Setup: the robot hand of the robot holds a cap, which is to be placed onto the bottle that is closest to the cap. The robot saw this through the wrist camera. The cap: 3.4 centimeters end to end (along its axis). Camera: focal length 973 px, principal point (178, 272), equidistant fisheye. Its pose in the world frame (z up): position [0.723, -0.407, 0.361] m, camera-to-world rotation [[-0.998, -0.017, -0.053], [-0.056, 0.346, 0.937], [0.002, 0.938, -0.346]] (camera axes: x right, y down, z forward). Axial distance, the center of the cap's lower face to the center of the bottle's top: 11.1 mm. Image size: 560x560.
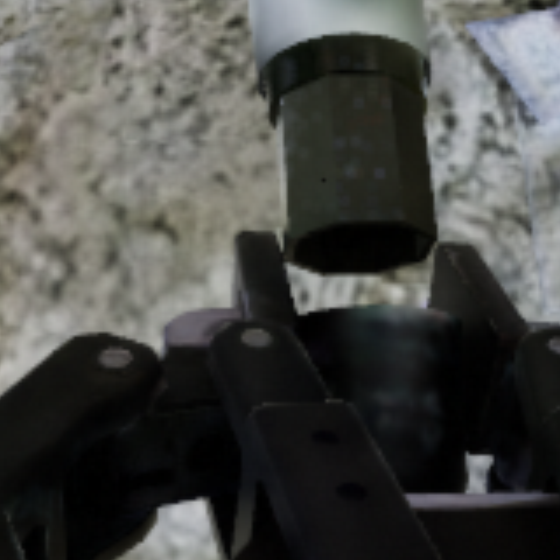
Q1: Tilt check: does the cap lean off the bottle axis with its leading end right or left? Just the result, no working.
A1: Right
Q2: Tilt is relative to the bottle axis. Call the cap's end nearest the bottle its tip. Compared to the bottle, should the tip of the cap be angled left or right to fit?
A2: Left.
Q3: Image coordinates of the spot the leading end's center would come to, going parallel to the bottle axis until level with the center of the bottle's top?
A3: (364, 266)
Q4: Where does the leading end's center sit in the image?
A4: (369, 329)
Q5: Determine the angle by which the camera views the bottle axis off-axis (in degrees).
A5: 69
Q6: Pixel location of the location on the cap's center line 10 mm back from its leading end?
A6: (370, 389)
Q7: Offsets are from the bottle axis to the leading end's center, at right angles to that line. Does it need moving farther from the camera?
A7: No.
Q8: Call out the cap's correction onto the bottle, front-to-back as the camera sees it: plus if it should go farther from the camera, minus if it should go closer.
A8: -7.6 mm
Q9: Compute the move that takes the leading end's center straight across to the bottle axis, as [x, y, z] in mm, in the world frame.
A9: [2.5, -7.2, 0.0]
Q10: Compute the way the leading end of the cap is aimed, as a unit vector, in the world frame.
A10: [-0.02, -0.05, -1.00]
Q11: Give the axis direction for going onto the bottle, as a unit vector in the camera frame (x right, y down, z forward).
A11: [0.00, -0.94, 0.35]
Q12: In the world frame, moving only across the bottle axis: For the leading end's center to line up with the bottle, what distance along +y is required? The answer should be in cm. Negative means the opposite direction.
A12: -0.72
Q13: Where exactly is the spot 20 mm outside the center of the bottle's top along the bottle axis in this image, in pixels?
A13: (367, 371)
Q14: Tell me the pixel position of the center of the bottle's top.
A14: (359, 250)
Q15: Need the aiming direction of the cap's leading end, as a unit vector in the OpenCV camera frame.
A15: [0.02, -0.95, 0.30]
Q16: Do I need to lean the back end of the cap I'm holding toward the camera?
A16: Yes.
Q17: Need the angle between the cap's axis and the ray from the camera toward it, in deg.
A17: 76
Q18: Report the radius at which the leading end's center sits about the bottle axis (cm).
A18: 0.76
